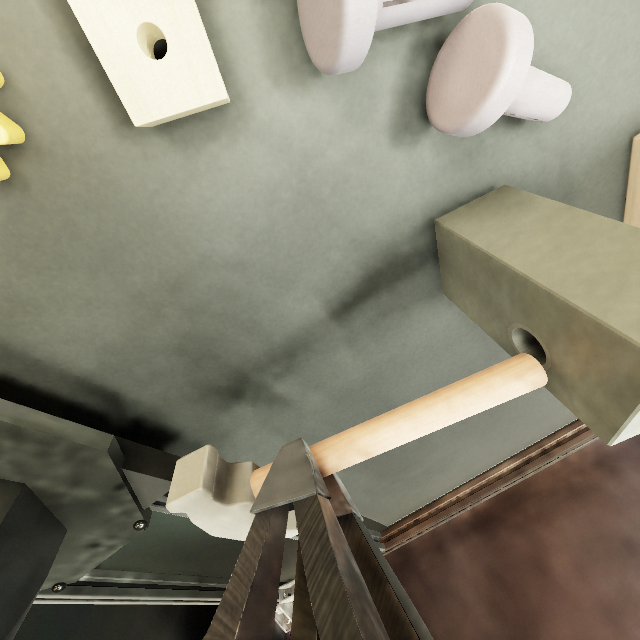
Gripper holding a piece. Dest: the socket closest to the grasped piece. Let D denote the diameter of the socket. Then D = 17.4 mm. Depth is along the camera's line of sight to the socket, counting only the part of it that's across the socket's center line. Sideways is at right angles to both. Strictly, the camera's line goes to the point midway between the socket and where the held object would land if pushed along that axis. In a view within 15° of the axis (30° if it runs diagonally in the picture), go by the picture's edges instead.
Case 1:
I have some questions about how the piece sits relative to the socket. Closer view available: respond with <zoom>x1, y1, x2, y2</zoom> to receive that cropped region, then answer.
<zoom>380, 220, 640, 480</zoom>
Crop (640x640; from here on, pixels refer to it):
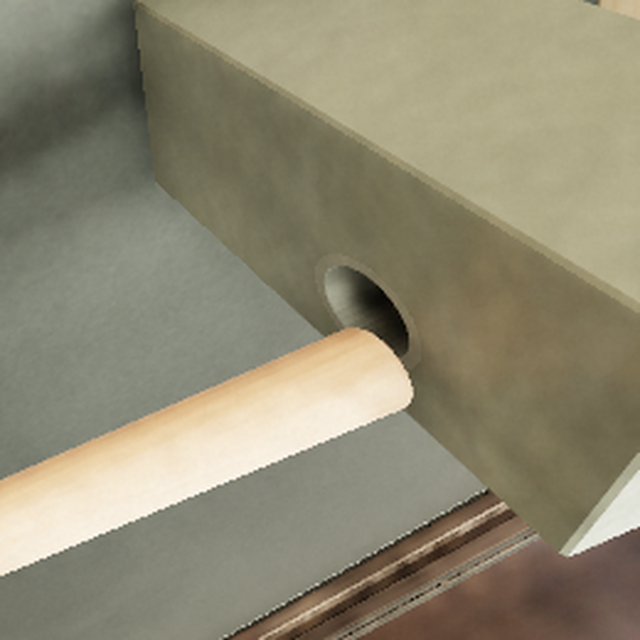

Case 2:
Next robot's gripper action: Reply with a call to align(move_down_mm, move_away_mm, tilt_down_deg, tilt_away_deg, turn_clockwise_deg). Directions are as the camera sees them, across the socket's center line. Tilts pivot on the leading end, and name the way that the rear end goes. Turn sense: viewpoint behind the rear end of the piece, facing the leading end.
align(-8.2, 4.9, 1, -5, 0)

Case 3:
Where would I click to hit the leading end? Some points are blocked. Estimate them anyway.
x=384, y=363

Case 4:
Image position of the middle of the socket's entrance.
x=364, y=311

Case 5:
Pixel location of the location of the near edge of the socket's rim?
x=389, y=297

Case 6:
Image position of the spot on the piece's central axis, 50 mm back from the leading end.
x=87, y=489

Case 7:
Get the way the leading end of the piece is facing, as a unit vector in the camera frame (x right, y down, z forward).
[0.88, -0.45, -0.15]

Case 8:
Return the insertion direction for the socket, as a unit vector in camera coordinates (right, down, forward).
[0.89, -0.44, -0.06]

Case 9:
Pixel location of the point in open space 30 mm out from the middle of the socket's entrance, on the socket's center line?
x=199, y=388

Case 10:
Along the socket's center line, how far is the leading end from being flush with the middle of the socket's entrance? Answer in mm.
5.0 mm

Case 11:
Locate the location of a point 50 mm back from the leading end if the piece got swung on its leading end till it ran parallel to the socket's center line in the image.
x=92, y=497
